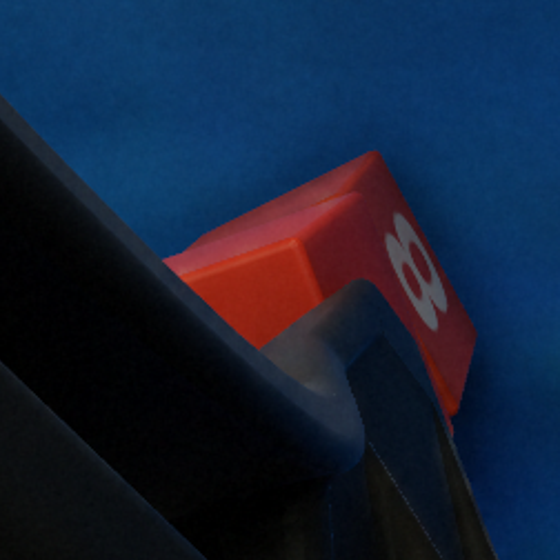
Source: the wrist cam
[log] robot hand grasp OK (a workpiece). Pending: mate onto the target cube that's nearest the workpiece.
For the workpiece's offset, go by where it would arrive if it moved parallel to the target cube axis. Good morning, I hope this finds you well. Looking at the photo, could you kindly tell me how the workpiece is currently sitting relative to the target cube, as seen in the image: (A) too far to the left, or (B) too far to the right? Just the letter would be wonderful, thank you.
B

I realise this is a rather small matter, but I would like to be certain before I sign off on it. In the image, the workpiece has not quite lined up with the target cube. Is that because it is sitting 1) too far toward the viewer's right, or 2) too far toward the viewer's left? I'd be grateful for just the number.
1

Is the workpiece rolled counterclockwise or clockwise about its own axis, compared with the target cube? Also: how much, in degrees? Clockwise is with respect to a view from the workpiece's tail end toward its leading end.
Clockwise, 6°

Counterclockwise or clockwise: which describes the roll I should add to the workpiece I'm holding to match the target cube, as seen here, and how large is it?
Counterclockwise, 6°.

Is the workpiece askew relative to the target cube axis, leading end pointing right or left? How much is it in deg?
Right, 3°

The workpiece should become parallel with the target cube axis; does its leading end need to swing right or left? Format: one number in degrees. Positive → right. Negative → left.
-3

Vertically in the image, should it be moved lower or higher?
Lower

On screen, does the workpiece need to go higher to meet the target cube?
No

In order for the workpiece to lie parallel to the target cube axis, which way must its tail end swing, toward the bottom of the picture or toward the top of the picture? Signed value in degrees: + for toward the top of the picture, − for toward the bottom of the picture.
-4
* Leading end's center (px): (291, 348)
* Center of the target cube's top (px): (291, 353)
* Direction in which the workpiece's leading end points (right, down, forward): [0.34, -0.10, 0.94]
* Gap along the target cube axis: 4.6 mm
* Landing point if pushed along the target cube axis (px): (299, 336)
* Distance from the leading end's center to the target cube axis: 2.5 mm
